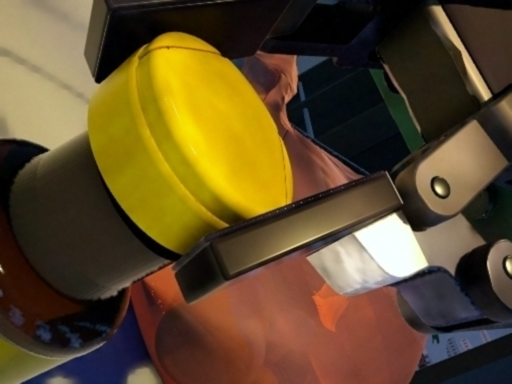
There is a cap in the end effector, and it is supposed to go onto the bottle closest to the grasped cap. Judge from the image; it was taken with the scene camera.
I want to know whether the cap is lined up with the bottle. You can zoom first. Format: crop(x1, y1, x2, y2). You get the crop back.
crop(20, 80, 310, 370)
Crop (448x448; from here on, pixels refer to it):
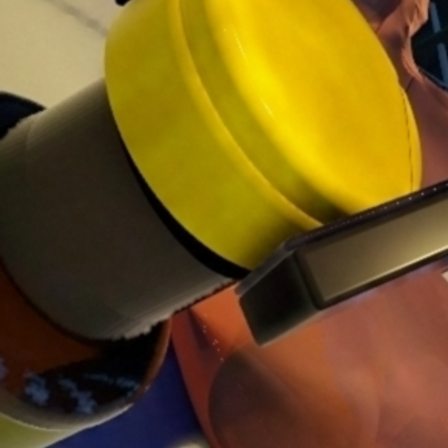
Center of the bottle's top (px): [196, 167]
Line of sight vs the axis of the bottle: 66.1°
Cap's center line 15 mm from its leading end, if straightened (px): [335, 72]
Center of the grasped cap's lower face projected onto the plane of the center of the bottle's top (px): [182, 157]
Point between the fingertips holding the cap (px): [178, 108]
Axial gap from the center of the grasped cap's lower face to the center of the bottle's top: 8.0 mm
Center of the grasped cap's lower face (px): [233, 128]

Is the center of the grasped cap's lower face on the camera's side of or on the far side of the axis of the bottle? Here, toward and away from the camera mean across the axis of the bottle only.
Camera's side

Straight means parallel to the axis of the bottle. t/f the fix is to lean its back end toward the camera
false
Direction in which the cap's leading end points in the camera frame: [-0.78, 0.43, 0.45]
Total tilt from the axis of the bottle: 12.9°
